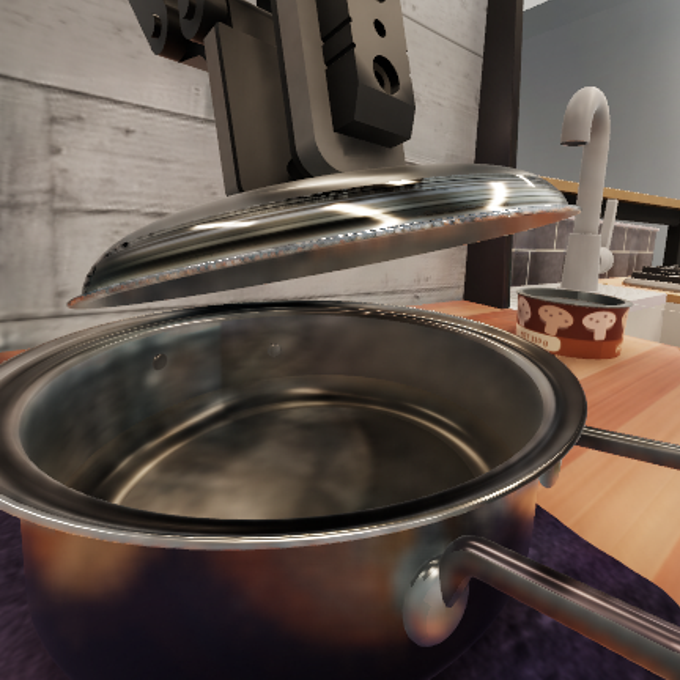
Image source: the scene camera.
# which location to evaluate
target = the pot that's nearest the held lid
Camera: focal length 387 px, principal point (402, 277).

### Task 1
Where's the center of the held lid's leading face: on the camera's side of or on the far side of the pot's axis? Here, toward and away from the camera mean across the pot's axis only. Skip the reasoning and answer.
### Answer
Far side

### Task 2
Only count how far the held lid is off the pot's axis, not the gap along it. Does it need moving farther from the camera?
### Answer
No.

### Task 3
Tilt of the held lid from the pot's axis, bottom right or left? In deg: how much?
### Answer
Right, 13 degrees

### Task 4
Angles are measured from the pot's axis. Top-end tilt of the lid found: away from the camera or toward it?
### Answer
The top end is tilted 9° away from the camera.

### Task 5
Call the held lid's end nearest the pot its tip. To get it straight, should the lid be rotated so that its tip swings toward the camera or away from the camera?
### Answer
Away from the camera

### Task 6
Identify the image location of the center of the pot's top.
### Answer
(318, 355)

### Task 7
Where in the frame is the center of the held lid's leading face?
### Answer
(348, 263)

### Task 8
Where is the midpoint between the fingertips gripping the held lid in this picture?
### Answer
(311, 162)

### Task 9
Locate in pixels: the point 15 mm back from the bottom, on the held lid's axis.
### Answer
(334, 193)

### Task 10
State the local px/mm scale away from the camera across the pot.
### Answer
1.7

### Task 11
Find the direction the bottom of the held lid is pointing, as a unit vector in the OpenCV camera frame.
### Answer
[0.19, 0.98, 0.02]

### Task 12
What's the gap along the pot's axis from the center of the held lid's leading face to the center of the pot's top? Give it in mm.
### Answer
18.4 mm

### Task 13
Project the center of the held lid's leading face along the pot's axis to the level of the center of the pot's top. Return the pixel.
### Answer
(344, 348)

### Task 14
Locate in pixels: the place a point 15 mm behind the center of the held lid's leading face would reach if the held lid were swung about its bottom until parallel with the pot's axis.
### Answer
(351, 191)
